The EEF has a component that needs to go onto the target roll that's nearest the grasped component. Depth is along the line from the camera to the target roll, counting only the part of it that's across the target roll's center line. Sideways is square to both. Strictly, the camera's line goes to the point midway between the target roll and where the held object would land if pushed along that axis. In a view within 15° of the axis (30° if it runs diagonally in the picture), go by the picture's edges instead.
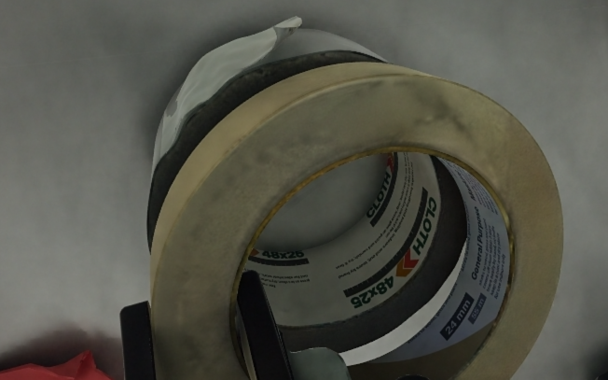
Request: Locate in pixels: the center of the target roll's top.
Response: (325, 221)
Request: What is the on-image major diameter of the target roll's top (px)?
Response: 343 px
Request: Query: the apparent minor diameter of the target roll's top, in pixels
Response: 295 px
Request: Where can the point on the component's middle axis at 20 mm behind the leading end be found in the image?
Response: (379, 285)
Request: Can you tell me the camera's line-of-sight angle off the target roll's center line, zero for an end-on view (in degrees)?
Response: 29.8°
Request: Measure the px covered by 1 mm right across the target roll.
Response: 3.3
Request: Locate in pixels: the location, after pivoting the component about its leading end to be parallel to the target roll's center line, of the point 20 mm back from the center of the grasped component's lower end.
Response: (374, 290)
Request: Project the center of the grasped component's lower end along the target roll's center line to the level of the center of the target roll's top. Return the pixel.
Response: (348, 245)
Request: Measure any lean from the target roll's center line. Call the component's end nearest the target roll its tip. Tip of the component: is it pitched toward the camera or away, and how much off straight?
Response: Away, 1.6°
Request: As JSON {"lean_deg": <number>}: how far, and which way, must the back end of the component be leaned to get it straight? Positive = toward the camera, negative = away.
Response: {"lean_deg": -1.6}
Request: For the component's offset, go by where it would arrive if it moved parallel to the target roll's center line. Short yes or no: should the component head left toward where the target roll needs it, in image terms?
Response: Yes
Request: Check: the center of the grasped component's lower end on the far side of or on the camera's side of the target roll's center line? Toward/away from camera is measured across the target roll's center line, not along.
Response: far side
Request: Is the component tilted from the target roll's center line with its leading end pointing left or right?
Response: left
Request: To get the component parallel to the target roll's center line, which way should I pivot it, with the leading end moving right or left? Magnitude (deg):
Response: right, 5.0°
